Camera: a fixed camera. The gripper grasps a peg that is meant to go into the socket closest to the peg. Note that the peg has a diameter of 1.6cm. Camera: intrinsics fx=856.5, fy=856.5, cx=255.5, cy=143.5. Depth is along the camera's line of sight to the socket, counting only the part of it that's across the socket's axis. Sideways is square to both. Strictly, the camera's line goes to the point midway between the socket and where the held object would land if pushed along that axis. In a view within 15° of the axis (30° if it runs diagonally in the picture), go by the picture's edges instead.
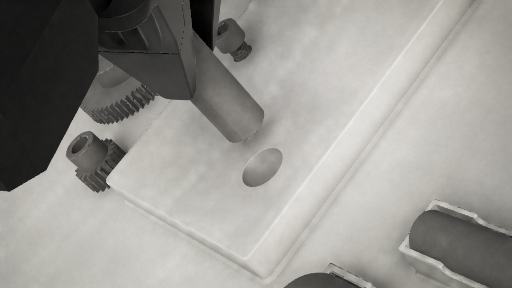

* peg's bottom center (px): (245, 124)
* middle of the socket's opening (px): (261, 166)
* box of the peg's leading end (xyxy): [226, 106, 265, 143]
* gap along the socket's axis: 16 mm
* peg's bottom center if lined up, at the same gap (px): (235, 138)
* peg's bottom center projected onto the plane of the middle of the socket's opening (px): (271, 153)
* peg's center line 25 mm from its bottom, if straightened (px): (201, 77)
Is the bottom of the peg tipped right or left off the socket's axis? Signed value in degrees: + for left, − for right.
0
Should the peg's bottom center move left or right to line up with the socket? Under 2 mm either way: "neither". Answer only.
left
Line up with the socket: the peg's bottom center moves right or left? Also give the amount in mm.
left, 6 mm
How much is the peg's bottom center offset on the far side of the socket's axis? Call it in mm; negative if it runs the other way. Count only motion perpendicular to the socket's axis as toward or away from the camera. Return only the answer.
2
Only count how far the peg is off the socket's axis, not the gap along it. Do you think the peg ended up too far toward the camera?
No
